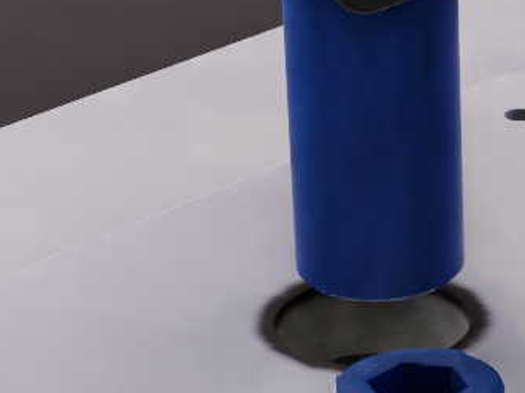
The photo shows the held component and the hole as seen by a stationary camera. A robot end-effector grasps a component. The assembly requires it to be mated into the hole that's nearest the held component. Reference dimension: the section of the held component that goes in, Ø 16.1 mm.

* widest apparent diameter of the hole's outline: 193 px
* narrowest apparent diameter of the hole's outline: 86 px
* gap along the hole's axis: 3 mm

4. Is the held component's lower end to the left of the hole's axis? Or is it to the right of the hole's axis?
right

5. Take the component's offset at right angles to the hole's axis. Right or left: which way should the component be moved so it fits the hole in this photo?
left
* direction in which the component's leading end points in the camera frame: [0.05, 0.88, 0.47]

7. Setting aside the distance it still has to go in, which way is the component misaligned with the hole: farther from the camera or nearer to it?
Farther
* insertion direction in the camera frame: [0.05, 0.88, 0.47]
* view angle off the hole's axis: 63 deg
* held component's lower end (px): [380, 267]
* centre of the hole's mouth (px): [372, 319]
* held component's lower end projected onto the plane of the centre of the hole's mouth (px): [381, 299]
